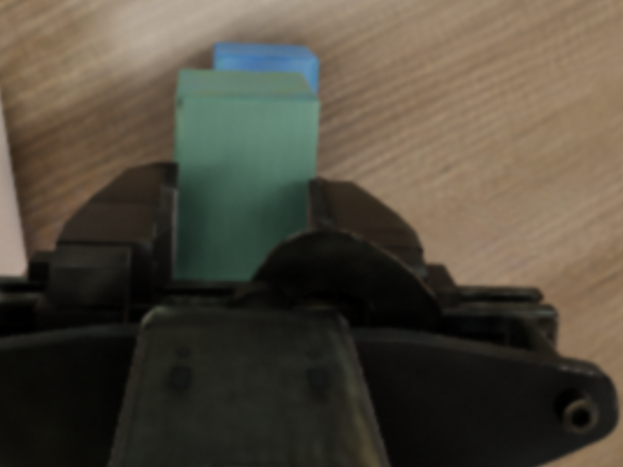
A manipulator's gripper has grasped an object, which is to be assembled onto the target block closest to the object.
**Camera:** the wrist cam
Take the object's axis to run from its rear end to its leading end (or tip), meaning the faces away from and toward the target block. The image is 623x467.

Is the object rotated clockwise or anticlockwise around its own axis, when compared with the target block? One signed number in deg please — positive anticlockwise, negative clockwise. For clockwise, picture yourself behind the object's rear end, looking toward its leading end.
0
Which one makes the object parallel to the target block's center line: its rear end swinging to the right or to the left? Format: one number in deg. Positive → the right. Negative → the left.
0
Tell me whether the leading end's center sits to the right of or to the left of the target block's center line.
left
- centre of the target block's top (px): (261, 161)
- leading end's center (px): (235, 191)
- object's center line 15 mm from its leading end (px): (236, 213)
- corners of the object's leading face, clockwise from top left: (179, 67), (303, 72), (289, 309), (170, 307)
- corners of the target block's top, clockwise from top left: (215, 52), (319, 58), (305, 266), (204, 263)
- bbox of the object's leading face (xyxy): [170, 67, 303, 309]
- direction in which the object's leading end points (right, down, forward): [-0.09, -0.16, 0.98]
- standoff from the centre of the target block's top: 0.0280 m
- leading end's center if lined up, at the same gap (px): (266, 192)
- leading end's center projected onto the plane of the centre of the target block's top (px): (234, 161)
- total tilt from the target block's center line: 2°
